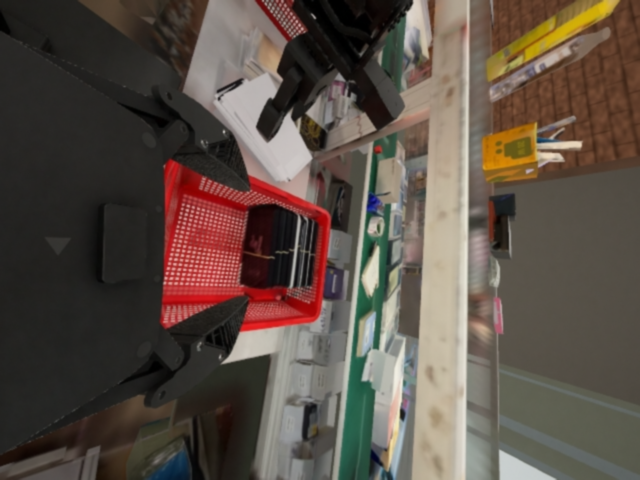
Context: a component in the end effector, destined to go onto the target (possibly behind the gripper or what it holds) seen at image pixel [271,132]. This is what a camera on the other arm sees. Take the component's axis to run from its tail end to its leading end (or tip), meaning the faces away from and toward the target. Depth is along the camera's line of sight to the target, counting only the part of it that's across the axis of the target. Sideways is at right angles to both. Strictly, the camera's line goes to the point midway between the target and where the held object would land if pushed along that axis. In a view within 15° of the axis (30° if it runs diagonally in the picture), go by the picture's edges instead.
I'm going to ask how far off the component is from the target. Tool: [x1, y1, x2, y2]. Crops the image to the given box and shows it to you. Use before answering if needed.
[180, 10, 390, 220]
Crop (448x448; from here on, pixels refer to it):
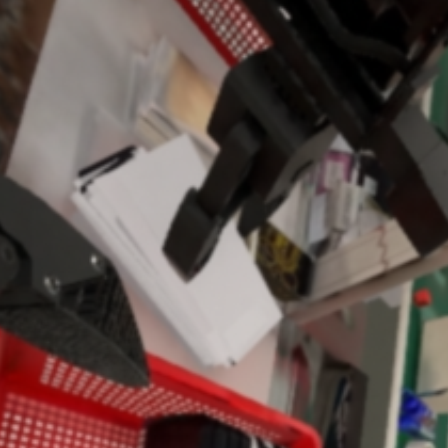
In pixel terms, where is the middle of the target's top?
(194, 261)
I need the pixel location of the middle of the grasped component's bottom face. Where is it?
(212, 256)
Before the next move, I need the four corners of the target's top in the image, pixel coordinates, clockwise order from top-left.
(92, 178), (163, 146), (267, 320), (222, 364)
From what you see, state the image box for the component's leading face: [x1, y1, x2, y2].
[113, 133, 282, 363]
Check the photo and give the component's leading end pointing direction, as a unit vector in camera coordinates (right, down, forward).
[-0.72, -0.07, 0.69]
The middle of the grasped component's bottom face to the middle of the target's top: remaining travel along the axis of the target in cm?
Hard to tell from this far: roughly 0 to 2.8 cm. A closer look would help.
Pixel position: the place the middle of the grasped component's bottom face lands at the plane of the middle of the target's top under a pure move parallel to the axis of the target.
(200, 265)
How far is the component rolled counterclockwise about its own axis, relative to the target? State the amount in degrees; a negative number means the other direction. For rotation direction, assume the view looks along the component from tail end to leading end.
1
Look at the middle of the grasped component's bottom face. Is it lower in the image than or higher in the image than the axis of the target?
lower
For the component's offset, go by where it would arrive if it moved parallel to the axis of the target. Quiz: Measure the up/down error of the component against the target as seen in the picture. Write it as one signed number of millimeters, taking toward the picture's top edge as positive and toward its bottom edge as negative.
-6 mm
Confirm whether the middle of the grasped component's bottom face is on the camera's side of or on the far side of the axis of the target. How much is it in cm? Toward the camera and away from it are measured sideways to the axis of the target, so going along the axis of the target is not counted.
Hard to tell from this view: probably between 0.0 cm and 1.3 cm to the far side. A closer look or another angle would help.
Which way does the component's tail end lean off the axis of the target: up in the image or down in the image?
down
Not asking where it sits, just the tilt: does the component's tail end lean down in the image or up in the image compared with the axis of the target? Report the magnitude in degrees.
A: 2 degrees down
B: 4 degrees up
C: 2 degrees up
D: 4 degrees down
D
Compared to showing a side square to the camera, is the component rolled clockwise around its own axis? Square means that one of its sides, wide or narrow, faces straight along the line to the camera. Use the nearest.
no
